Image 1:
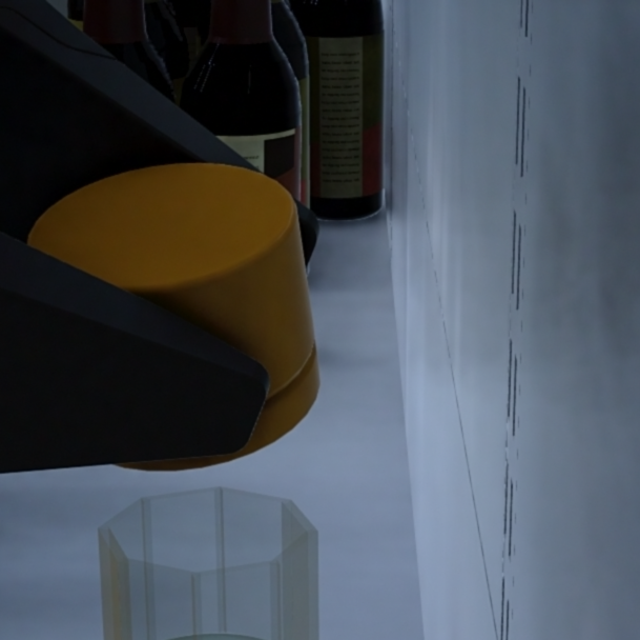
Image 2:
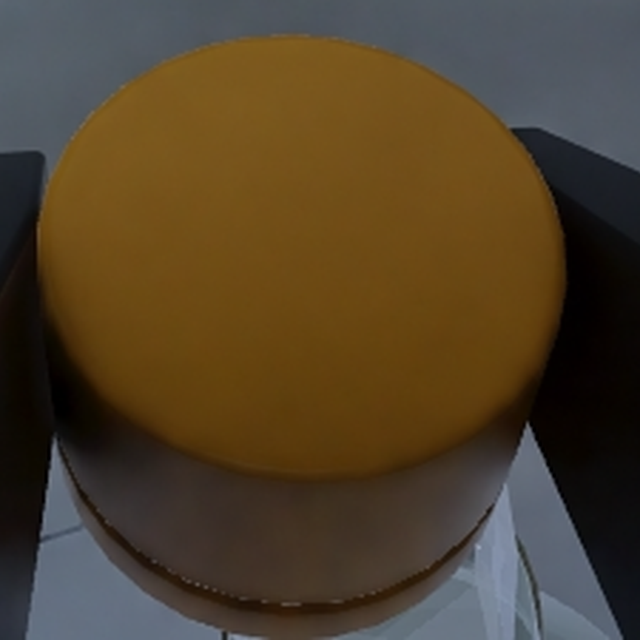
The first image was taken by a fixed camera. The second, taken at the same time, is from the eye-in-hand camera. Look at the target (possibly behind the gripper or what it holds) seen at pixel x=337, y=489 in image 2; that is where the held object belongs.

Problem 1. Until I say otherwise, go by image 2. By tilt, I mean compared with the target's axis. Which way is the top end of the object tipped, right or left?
It's tipped right.

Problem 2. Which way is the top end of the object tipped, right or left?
It's tipped right.

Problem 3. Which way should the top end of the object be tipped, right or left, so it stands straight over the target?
It should be tipped left.

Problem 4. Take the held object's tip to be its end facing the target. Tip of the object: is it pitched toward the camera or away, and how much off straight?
Away, 6.5°

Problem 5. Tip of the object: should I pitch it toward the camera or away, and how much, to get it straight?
Toward, 6.5°

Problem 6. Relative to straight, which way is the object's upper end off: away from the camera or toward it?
Its upper end is off toward the camera.

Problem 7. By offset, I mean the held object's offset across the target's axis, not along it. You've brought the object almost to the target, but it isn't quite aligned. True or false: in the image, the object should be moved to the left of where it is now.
False

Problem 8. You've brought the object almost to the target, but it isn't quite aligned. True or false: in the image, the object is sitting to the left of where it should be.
True

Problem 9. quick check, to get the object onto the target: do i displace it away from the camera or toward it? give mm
away from the camera, 1.7 mm
